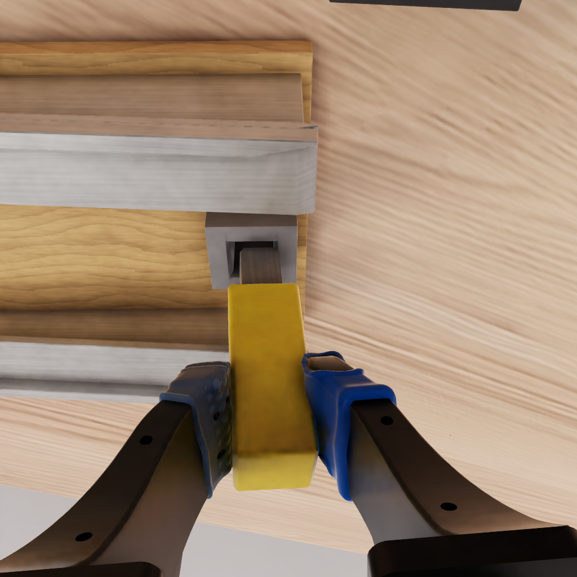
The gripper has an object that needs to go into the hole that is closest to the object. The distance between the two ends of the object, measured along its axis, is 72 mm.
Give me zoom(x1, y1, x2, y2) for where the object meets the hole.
zoom(160, 180, 370, 390)
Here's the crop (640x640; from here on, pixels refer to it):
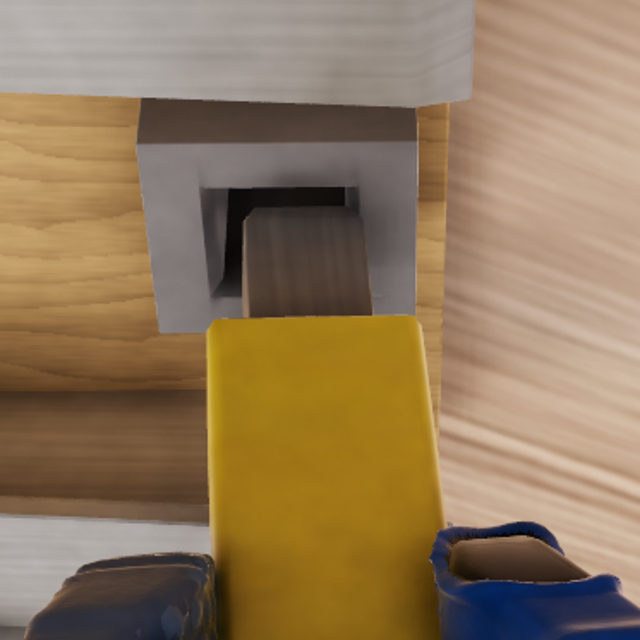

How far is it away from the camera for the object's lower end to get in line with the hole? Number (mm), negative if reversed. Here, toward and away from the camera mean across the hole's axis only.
2

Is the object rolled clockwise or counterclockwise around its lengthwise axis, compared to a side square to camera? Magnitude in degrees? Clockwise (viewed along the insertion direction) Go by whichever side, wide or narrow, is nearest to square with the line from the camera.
Clockwise, 5°

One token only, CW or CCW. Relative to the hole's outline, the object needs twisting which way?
CCW

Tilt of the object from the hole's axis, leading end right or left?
Left

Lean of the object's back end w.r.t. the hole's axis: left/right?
Right

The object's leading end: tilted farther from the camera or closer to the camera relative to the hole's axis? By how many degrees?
Closer, 1°
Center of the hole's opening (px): [282, 243]
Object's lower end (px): [300, 238]
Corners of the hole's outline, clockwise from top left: [204, 191], [354, 189], [355, 292], [214, 294]
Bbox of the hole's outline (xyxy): [204, 189, 355, 294]
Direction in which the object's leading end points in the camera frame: [-0.09, -0.75, 0.66]
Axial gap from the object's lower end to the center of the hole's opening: 1 mm
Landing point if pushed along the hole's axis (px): [300, 229]
